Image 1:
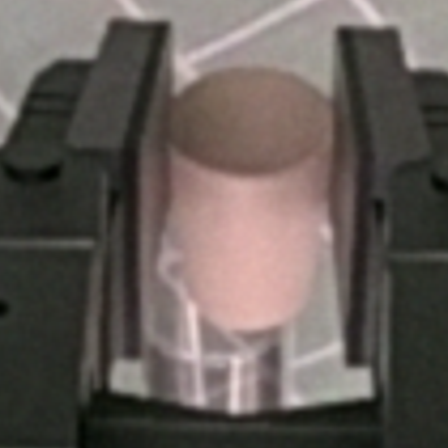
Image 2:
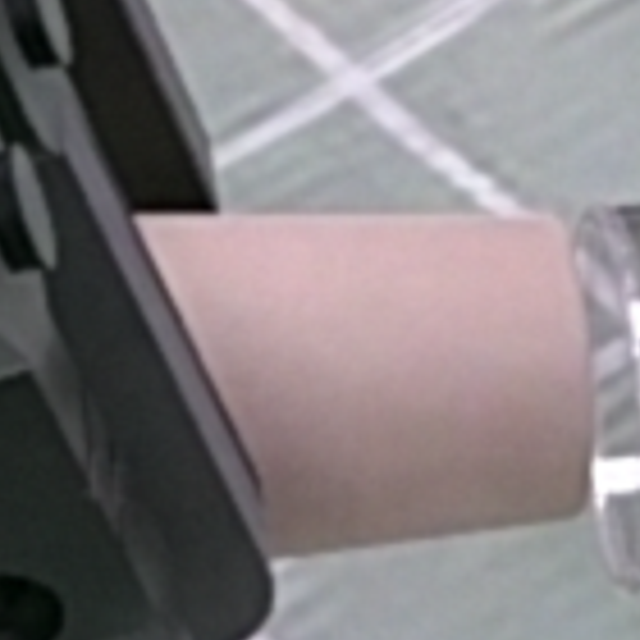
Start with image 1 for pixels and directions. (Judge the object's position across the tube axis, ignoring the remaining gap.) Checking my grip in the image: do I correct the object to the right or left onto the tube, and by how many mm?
Left, 4.2 mm
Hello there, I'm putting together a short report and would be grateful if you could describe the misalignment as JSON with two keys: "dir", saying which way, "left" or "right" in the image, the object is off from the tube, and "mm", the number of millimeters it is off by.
{"dir": "right", "mm": 4.2}
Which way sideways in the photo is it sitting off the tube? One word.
right
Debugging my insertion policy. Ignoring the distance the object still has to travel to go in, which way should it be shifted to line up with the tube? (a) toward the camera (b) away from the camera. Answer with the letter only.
a
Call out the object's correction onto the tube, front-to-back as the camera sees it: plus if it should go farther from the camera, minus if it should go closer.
-1.5 mm
